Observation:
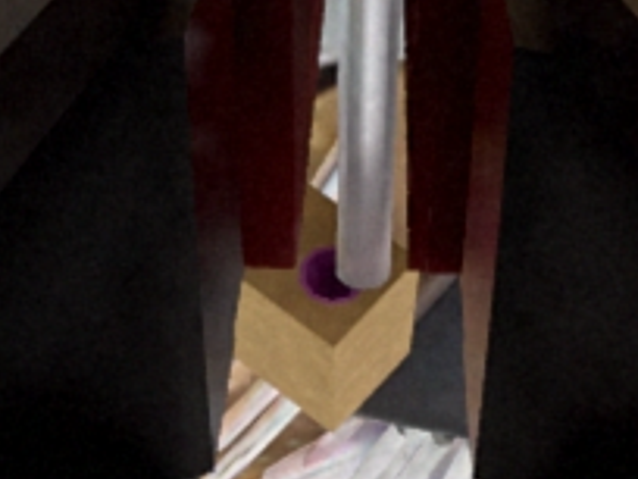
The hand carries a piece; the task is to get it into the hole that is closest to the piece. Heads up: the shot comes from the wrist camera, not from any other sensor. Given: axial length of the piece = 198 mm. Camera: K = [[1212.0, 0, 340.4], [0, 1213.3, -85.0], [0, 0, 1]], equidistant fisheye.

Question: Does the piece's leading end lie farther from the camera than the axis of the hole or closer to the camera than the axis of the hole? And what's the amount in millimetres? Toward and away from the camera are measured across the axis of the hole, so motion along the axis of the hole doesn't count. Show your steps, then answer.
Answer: Leading end at [363, 271], hole at [333, 274]
Gap along the axis ≈ 6.7 mm
Pushed straight in, it lands at [362, 296]
Its miss has a component of 21.7 px closer to the camera
Scale that way ≈ 6.29 px/mm
Offset = 21.7 / 6.29 = 3.4 mm
=> Closer, 3.4 mm
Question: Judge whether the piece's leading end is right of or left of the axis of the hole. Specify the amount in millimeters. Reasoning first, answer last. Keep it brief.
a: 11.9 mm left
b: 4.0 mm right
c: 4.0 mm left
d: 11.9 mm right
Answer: Leading end at [363, 271], hole at [333, 274]
Gap along the axis ≈ 6.7 mm
Pushed straight in, it lands at [362, 296]
Its miss has a component of 29.5 px right
Scale that way ≈ 7.37 px/mm
Offset = 29.5 / 7.37 = 4.0 mm
=> b
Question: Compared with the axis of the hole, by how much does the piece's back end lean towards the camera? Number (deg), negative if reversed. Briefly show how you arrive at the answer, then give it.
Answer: If it were straight, the piece would be seen about 31° from end-on
It's seen about 46° from end-on
Its back end leans 46 - 31 = 15° farther from the camera, so its leading end points closer to the camera
=> -15
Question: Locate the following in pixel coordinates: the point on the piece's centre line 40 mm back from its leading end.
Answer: [370, 11]
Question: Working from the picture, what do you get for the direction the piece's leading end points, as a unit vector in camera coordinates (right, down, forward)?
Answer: [-0.01, 0.89, 0.45]
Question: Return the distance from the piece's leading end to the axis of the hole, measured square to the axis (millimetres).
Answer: 5.3 mm
